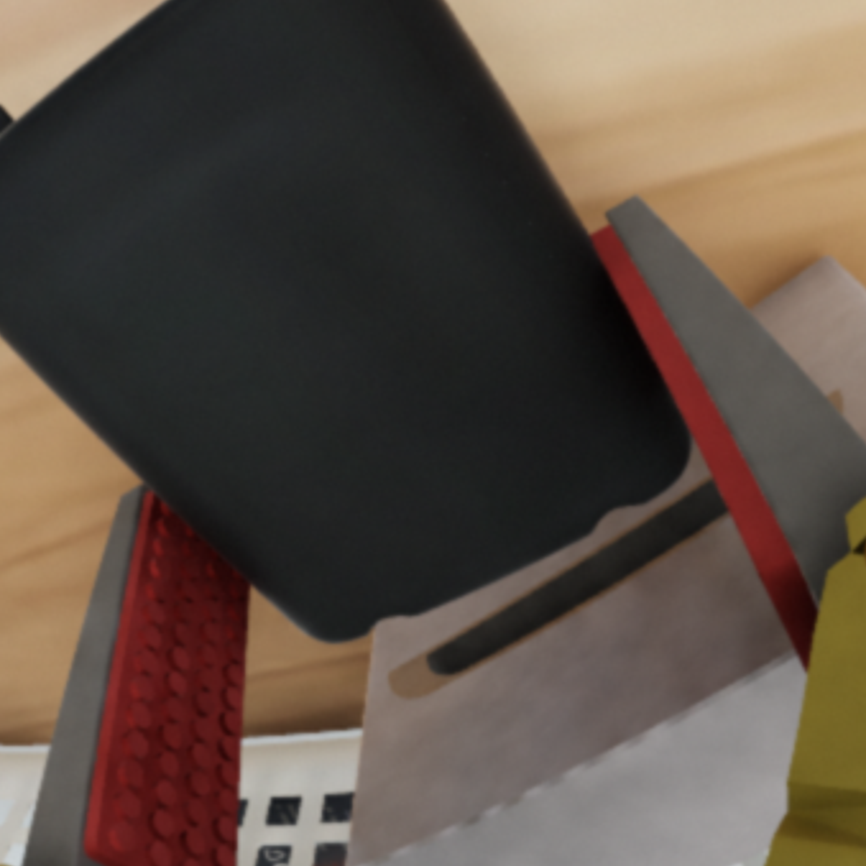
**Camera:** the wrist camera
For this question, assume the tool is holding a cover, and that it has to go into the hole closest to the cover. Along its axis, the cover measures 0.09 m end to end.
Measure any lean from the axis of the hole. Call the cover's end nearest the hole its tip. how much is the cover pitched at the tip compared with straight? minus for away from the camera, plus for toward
-11°

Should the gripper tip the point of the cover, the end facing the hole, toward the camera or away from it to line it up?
Toward the camera

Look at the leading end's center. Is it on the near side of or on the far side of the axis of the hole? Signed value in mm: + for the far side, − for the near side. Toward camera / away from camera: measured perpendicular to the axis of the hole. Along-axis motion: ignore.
3.3

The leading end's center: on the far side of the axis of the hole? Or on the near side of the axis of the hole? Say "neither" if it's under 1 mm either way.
Far side
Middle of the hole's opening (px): [604, 568]
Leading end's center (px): [504, 568]
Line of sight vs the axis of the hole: 55°
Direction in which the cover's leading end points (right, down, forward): [0.54, 0.67, 0.51]
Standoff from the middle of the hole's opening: 9.7 mm
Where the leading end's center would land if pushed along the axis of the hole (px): [544, 608]
